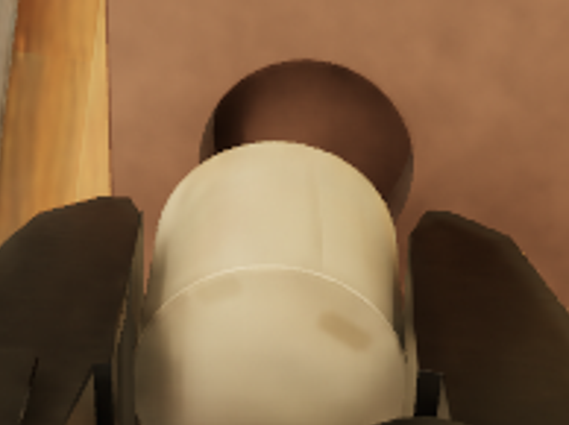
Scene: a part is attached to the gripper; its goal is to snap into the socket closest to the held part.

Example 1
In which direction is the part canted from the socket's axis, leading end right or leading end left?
left
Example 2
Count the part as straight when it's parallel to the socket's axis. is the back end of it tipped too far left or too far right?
right
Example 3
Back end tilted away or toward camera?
away
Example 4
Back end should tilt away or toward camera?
toward
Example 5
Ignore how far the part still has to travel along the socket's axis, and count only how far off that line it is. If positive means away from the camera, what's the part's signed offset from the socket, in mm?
+2.0 mm
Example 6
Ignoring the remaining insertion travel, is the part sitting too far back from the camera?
Yes.
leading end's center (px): (276, 250)
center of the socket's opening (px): (305, 166)
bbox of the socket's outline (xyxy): [198, 59, 413, 267]
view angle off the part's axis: 28 degrees
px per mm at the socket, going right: 7.3
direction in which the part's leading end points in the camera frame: [0.01, -0.51, 0.86]
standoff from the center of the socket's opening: 30.9 mm
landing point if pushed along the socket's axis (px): (291, 178)
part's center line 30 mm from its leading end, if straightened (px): (255, 345)
